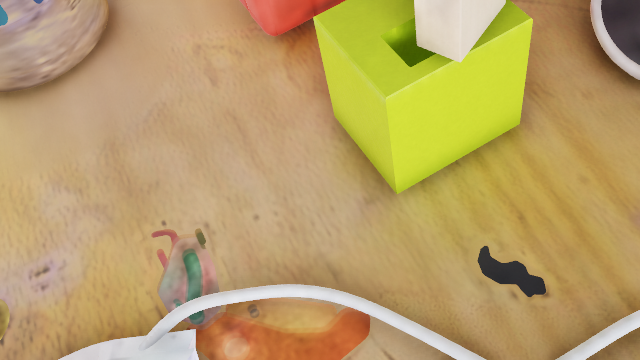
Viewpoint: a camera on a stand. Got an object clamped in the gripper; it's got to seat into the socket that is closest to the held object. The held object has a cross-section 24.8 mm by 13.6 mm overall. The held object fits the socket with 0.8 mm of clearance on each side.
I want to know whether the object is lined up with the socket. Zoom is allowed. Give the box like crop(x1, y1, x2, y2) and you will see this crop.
crop(290, 0, 600, 310)
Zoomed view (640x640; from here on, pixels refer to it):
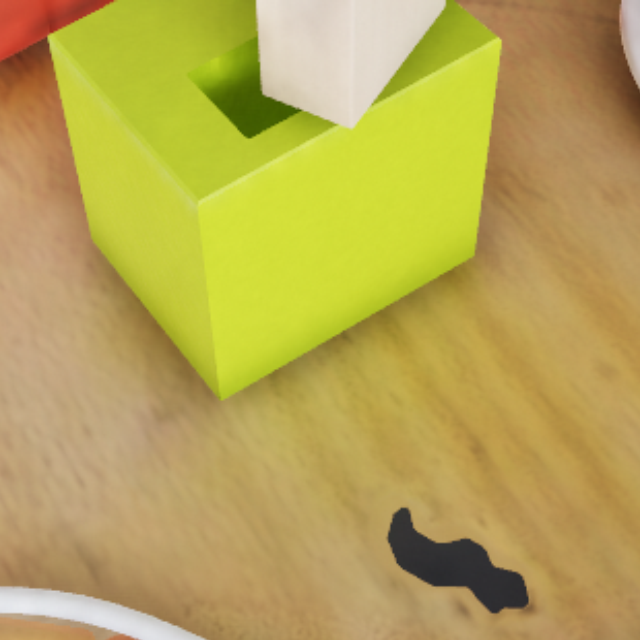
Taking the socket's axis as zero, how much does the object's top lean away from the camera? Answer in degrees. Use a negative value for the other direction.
-1
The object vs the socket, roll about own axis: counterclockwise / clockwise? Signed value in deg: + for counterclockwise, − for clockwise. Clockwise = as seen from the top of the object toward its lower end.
24
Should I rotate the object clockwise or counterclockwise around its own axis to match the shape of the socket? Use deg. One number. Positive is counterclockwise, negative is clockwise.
-24
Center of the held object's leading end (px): (354, 51)
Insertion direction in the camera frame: [0.16, 0.56, 0.81]
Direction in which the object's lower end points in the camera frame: [0.16, 0.54, 0.83]
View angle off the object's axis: 45 deg
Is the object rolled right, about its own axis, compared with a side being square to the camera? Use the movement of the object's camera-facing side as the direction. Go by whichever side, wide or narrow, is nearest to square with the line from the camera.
No
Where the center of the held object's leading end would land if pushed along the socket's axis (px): (354, 53)
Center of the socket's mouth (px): (298, 61)
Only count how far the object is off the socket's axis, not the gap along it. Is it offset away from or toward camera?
Away
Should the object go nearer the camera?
Yes
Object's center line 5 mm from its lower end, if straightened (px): (354, 22)
